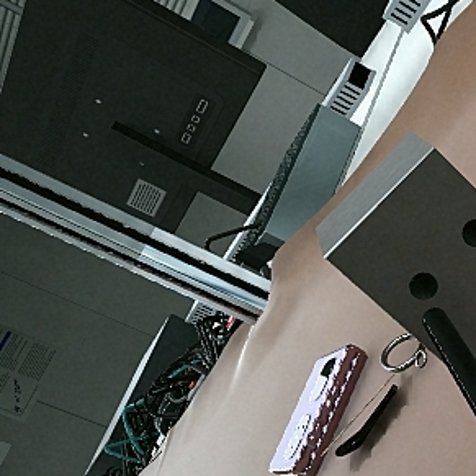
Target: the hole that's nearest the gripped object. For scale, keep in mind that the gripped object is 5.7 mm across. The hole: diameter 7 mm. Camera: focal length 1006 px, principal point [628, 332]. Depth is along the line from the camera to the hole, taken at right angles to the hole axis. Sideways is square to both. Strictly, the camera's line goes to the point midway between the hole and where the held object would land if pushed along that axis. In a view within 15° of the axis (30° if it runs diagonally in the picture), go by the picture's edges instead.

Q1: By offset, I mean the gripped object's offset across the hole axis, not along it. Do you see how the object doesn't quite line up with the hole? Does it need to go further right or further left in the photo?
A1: It needs to go further right.
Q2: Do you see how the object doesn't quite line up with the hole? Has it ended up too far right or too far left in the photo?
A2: It's ended up too far left.
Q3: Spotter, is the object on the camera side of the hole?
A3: No
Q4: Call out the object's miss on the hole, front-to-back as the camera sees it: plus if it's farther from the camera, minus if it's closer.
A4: +0.7 mm
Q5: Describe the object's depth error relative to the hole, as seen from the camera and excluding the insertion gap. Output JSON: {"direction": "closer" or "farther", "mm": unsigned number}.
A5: {"direction": "farther", "mm": 0.7}
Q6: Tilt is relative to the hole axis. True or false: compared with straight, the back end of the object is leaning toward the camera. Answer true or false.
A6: false
